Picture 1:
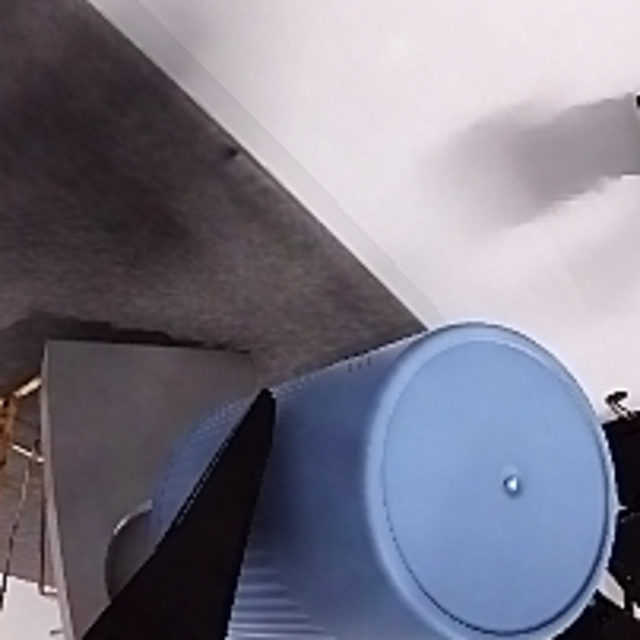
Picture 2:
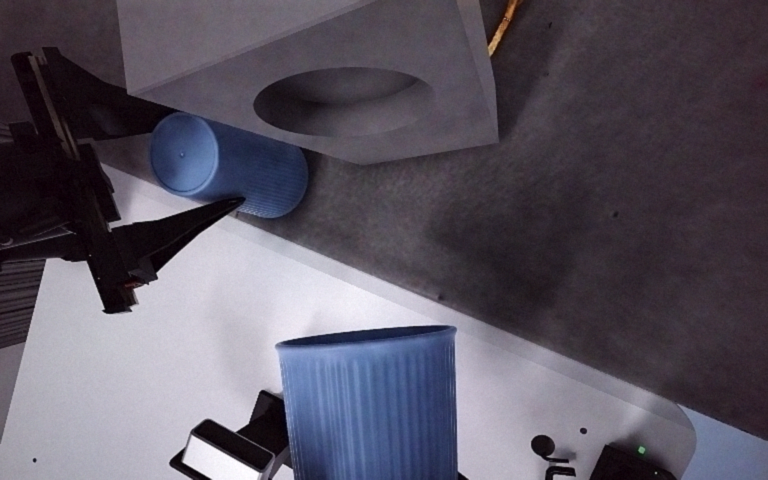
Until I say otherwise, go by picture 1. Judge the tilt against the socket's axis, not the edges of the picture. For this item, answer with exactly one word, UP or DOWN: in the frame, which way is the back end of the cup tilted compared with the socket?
DOWN

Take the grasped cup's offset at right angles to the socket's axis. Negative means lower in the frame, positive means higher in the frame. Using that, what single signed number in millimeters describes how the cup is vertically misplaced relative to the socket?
-8.6 mm

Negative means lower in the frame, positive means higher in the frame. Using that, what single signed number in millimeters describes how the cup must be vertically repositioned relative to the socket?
+8.6 mm

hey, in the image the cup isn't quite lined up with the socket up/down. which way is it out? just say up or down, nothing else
down

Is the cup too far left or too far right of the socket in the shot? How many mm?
Left, 1.4 mm

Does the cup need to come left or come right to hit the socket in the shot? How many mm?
Right, 1.4 mm

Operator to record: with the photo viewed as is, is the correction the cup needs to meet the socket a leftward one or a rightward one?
Rightward
